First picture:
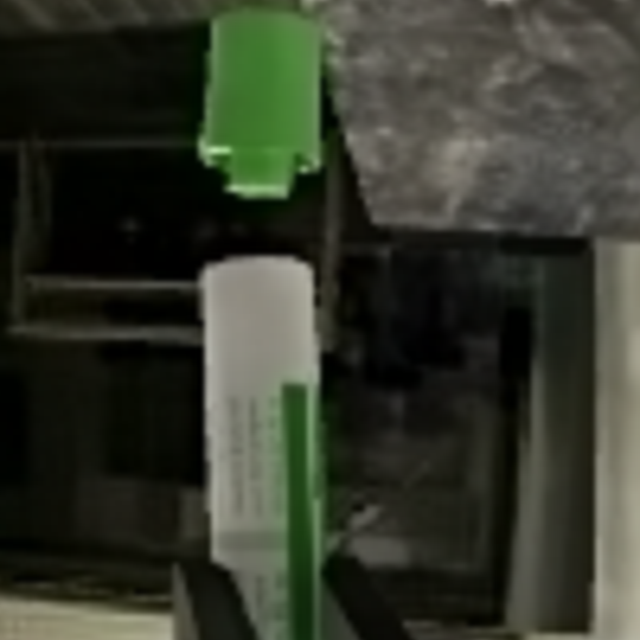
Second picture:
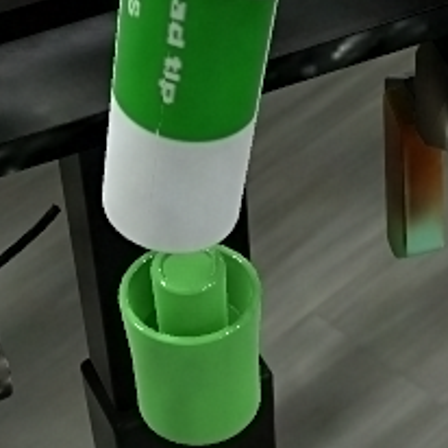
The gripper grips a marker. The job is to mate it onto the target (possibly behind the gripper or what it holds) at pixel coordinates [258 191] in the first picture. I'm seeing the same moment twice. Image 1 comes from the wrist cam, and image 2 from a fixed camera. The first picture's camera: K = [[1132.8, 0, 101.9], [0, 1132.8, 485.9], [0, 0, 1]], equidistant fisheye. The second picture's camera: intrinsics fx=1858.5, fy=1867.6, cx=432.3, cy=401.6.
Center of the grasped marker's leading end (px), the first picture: (256, 269)
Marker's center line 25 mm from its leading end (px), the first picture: (264, 430)
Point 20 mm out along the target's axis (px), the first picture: (252, 321)
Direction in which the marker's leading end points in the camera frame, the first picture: [-0.03, -1.00, 0.06]
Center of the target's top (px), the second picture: (187, 264)
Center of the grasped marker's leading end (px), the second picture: (170, 206)
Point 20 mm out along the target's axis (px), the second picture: (178, 149)
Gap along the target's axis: 11.8 mm
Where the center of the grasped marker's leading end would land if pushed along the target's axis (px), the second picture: (176, 272)
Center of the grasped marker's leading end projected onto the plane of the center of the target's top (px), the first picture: (260, 194)

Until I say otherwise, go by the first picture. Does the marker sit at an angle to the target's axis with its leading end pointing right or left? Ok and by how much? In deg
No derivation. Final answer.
5.9 degrees left

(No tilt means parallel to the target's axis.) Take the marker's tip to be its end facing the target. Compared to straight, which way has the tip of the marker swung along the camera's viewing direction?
Away from the camera

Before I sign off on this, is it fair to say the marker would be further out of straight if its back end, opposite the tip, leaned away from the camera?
No

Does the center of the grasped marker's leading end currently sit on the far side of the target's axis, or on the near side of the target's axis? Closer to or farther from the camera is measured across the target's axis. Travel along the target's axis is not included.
Far side

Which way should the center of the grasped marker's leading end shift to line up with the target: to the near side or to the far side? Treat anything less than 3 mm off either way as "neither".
neither
